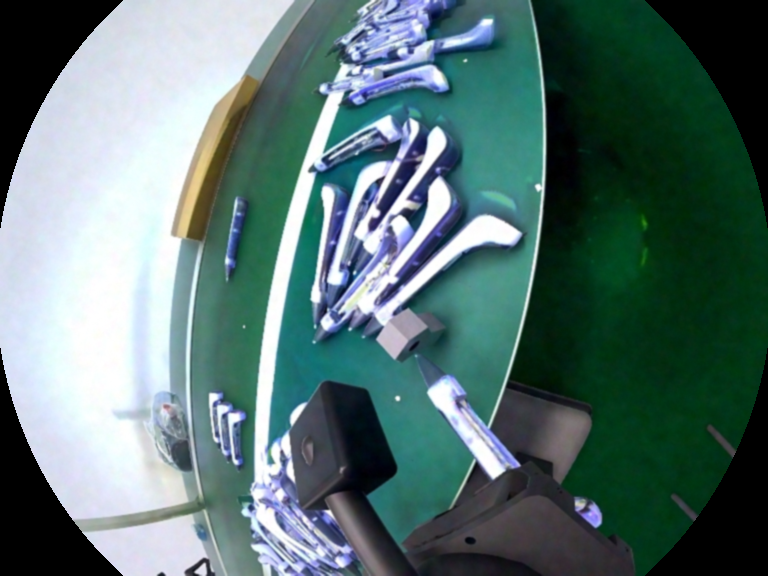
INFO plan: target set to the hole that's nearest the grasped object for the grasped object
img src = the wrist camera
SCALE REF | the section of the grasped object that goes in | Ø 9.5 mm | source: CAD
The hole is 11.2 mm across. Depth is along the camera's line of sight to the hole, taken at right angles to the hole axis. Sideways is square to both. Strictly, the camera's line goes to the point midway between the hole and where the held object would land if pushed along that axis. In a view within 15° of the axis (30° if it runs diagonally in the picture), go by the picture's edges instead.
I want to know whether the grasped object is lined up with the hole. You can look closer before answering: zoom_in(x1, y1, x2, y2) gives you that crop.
zoom_in(390, 300, 490, 400)
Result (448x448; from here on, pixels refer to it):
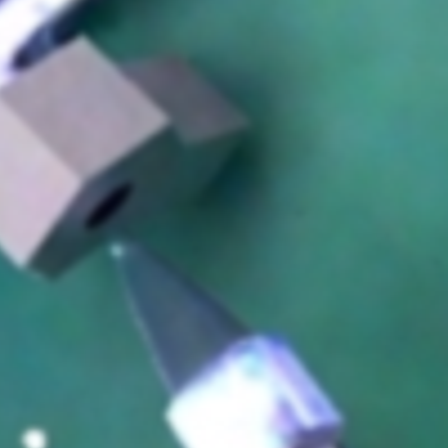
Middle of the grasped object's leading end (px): (112, 230)
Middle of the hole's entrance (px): (109, 206)
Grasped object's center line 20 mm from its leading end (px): (180, 314)
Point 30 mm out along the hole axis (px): (229, 328)
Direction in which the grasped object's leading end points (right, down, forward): [-0.50, -0.57, 0.65]
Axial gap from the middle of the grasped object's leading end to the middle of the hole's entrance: 3.6 mm
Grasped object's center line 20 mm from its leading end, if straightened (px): (192, 312)
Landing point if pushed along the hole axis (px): (98, 216)
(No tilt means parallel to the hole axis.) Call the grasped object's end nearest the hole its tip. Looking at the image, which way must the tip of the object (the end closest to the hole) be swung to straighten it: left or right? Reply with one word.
left
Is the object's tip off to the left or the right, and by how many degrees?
The right, 4.8°
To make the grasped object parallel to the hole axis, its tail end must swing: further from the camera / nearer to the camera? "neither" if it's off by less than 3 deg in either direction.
Further
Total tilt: 12.8 deg
